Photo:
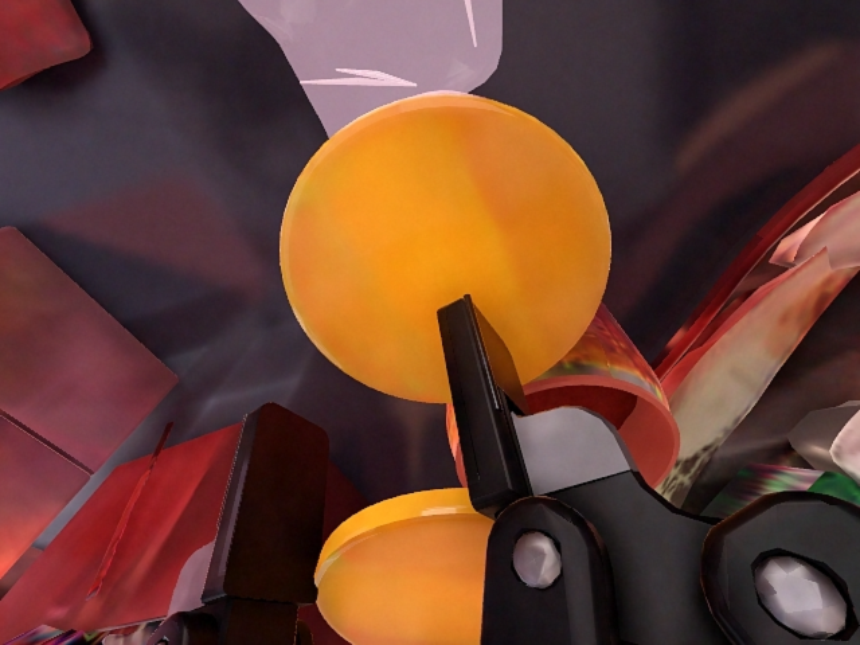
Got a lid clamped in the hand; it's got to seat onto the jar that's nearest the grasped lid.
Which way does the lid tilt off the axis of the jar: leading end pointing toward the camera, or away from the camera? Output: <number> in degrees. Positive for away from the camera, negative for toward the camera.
3

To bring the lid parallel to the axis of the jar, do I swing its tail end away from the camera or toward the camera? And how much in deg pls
Away, 3 degrees
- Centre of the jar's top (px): [564, 462]
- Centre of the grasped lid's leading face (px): [470, 589]
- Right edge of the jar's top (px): [680, 448]
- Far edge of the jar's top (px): [568, 523]
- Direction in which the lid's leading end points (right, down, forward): [0.06, -0.48, 0.87]
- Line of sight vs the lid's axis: 64 degrees
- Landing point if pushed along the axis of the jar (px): [463, 464]
